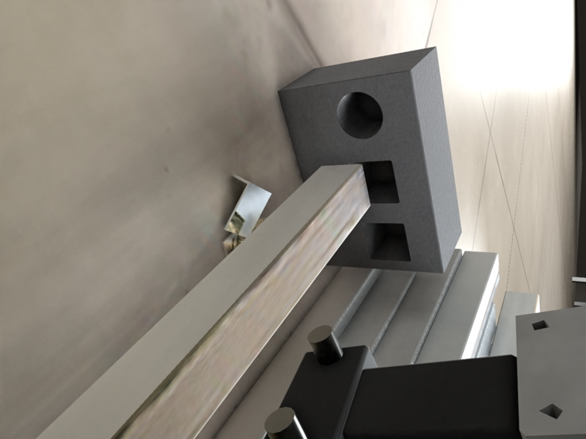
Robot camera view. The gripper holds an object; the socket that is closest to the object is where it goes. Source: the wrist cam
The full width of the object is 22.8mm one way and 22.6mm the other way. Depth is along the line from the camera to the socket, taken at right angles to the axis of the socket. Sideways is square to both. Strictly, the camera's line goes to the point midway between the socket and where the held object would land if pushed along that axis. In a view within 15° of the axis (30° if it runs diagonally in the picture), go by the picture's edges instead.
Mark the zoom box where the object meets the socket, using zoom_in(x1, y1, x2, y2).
zoom_in(250, 50, 470, 270)
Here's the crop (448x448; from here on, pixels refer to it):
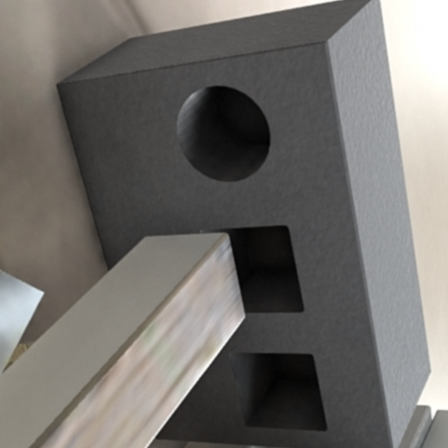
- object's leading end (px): (194, 277)
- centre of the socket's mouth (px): (251, 271)
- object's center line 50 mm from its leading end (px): (100, 382)
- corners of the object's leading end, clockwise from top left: (143, 236), (228, 232), (245, 319), (162, 319)
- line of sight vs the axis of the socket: 34°
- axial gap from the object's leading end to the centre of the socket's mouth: 28.1 mm
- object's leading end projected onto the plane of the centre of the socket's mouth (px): (236, 229)

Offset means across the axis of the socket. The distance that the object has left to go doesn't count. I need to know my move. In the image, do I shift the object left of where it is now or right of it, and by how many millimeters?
Right of it, 10.2 mm

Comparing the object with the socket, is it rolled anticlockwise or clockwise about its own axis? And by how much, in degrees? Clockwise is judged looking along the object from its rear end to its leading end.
clockwise, 1°

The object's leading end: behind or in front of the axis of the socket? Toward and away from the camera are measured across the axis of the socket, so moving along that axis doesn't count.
in front

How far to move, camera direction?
6.9 mm away from the camera.

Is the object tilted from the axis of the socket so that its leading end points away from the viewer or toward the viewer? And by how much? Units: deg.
away, 1°

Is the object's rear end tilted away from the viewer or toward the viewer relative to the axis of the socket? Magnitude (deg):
toward, 1°
